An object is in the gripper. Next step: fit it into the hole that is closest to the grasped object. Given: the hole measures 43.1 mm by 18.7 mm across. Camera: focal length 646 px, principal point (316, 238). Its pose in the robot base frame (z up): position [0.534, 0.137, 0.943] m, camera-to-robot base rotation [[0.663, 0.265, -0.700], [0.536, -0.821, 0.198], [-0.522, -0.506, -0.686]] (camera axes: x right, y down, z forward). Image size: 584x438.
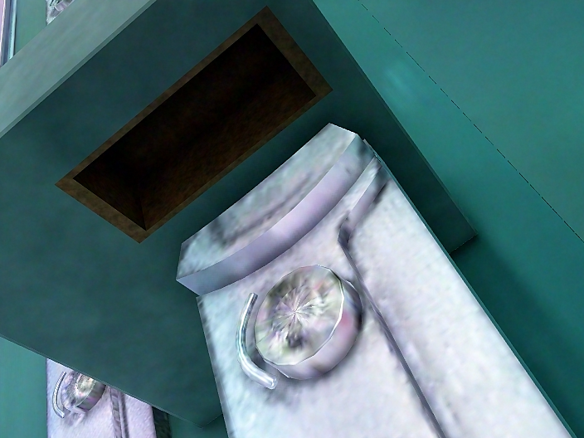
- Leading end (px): (277, 206)
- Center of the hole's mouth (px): (196, 136)
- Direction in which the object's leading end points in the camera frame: [-0.30, -0.62, 0.73]
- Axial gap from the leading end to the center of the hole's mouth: 17.3 mm
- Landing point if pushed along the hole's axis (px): (253, 153)
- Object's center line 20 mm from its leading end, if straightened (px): (312, 285)
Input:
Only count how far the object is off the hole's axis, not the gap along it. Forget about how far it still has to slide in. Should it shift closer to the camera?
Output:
Yes
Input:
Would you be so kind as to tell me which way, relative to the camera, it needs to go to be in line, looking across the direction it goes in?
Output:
Toward the camera
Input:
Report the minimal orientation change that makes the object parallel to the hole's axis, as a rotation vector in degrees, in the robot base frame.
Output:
[1, 2, 0]
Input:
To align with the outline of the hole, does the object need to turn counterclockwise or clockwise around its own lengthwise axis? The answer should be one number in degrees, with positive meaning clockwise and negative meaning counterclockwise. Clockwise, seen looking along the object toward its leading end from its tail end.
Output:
1
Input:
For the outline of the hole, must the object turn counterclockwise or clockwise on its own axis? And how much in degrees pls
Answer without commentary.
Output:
1° clockwise
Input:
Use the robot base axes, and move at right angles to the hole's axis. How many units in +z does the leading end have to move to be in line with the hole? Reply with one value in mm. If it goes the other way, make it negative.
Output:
10.6
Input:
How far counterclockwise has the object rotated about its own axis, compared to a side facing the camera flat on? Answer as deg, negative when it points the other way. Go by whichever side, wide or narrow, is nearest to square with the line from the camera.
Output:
19
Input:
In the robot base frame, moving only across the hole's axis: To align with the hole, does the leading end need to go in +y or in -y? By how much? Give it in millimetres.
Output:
4.7 mm -y
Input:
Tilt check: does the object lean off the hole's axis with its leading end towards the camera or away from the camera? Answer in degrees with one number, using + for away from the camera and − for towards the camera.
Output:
2
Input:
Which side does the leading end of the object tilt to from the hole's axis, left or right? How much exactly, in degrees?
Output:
0°
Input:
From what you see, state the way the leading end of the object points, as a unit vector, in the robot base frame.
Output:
[-0.87, 0.49, -0.03]
